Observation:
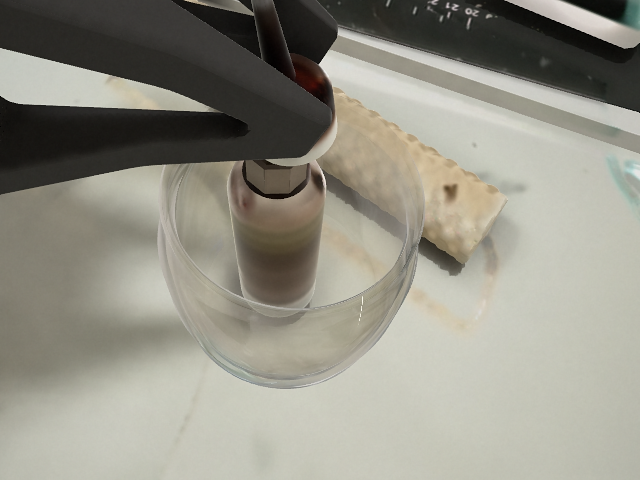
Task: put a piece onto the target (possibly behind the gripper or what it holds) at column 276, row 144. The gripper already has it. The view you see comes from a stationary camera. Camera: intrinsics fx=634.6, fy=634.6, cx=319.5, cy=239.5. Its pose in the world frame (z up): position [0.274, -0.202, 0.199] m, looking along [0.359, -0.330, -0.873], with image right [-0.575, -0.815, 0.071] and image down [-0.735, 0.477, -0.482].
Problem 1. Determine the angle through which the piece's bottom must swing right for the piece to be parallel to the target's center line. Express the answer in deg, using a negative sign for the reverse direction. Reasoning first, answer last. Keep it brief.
Bottom at (294, 131)
30 mm back along its center line: (271, 37)
If it were straight, that would be at (299, 31)
The difference has a component of 28.2 px left
At about 5.3 px/mm, that's 28.2 / 5.3 = 5.3 mm
Its top leans asin(5.3 / 30) = 10° that way, so its bottom points right
Answer: -10

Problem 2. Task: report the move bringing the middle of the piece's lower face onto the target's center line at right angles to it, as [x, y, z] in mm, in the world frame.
[2.4, 3.2, 0.0]

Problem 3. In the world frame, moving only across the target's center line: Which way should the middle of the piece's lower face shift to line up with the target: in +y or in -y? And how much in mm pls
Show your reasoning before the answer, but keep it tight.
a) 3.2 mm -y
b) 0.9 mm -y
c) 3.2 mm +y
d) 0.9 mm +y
Move right ≈ -4.0 mm, along [-0.58, -0.82, 0.00]
Move away from the camera ≈ 0.1 mm, along [0.82, -0.58, 0.00]
y: -4.0 × -0.82 + 0.1 × -0.58 = 3.2 mm
Answer: c

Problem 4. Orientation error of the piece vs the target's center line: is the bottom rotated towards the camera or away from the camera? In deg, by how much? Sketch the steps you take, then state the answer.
If it were straight, the piece would be seen about 39° from end-on
It's seen about 37° from end-on
Its top leans 39 - 37 = 2° towards the camera, so its bottom points away from the camera
Answer: away, 2°

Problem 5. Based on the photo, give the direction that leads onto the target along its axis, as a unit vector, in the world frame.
[0.00, 0.00, -1.00]

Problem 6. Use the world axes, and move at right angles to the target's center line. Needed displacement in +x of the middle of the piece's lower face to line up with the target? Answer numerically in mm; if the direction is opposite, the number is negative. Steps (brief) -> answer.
Move right ≈ -4.0 mm, along [-0.58, -0.82, 0.00]
Move away from the camera ≈ 0.1 mm, along [0.82, -0.58, 0.00]
x: -4.0 × -0.58 + 0.1 × 0.82 = 2.4 mm
Answer: 2.4
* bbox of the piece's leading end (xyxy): [251, 96, 337, 169]
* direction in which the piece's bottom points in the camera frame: [0.11, 0.44, 0.89]
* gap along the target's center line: 5.0 mm
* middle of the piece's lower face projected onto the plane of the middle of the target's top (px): (293, 145)
